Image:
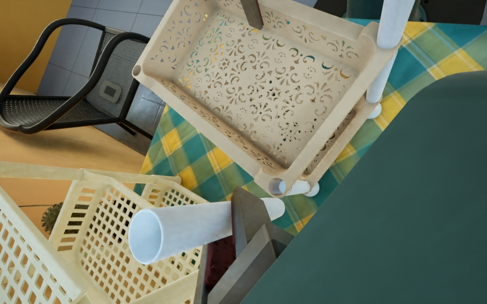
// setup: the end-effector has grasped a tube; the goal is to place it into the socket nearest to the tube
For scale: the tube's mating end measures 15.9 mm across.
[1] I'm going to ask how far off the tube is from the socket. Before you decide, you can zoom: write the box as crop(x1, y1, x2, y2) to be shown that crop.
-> crop(220, 160, 330, 270)
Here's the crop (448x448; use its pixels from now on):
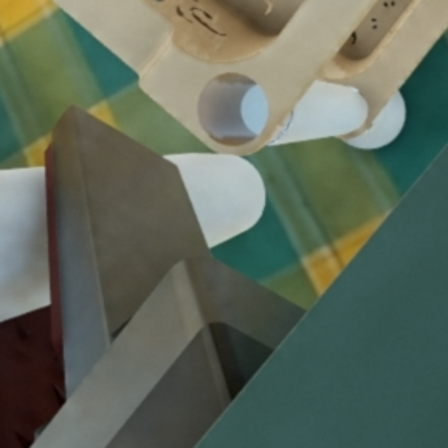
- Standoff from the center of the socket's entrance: 21.5 mm

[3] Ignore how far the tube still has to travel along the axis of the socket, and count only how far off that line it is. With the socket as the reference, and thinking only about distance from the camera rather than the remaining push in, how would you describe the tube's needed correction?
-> Further from the camera

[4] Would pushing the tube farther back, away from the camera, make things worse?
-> No
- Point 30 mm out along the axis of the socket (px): (187, 107)
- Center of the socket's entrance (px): (231, 109)
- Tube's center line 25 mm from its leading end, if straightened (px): (187, 203)
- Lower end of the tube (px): (229, 193)
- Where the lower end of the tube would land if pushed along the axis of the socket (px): (257, 186)
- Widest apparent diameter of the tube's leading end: 80 px
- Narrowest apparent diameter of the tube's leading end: 72 px
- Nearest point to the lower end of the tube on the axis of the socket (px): (201, 107)

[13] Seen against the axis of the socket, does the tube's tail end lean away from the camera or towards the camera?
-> Away

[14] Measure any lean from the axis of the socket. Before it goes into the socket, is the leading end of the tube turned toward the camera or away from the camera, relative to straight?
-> toward

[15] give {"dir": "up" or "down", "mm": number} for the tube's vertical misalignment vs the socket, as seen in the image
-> {"dir": "down", "mm": 17.2}

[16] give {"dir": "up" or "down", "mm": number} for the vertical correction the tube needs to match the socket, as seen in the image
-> {"dir": "up", "mm": 17.2}
